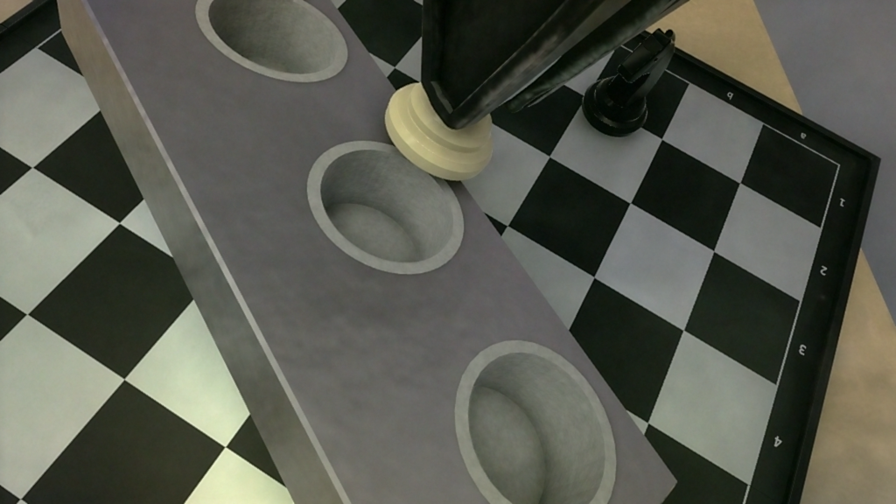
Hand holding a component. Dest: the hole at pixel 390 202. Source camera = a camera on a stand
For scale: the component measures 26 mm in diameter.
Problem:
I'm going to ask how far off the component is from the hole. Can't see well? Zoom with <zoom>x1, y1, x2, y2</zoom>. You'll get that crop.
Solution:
<zoom>260, 50, 570, 360</zoom>
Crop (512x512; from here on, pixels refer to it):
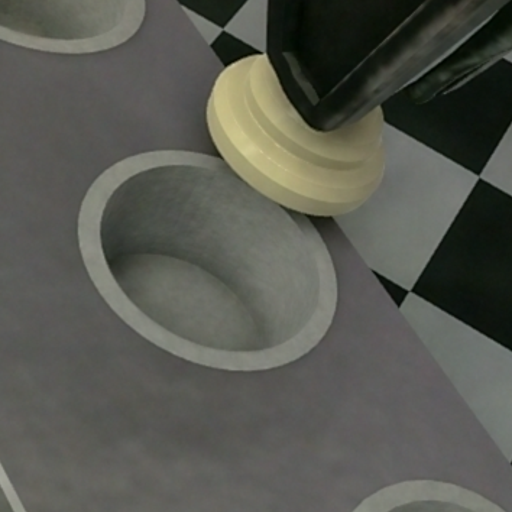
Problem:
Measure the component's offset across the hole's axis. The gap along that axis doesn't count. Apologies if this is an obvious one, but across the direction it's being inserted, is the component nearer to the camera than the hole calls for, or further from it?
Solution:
further
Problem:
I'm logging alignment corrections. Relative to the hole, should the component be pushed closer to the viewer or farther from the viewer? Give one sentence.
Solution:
It should be pushed closer to the viewer.
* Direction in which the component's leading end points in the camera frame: [-0.46, 0.53, 0.71]
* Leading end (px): x=292, y=144
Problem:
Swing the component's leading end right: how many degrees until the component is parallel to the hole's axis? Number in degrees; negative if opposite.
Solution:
2
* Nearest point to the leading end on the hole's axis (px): x=227, y=233
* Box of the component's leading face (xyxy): [205, 76, 371, 217]
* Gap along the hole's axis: 3.9 mm
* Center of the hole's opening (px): x=215, y=252
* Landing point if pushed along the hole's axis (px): x=280, y=163
